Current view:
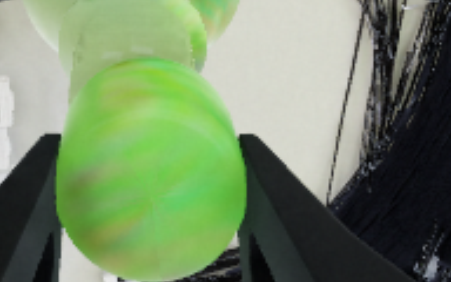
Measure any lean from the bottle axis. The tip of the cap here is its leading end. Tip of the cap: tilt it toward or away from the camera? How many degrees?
Toward, 15°

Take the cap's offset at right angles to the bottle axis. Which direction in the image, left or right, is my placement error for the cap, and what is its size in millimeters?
Right, 2.4 mm

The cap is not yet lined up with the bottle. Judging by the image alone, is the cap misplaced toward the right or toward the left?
Toward the right

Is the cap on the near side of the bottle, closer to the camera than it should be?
No

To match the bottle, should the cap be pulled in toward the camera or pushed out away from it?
Pulled in

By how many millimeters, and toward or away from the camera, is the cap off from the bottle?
2.9 mm away from the camera.
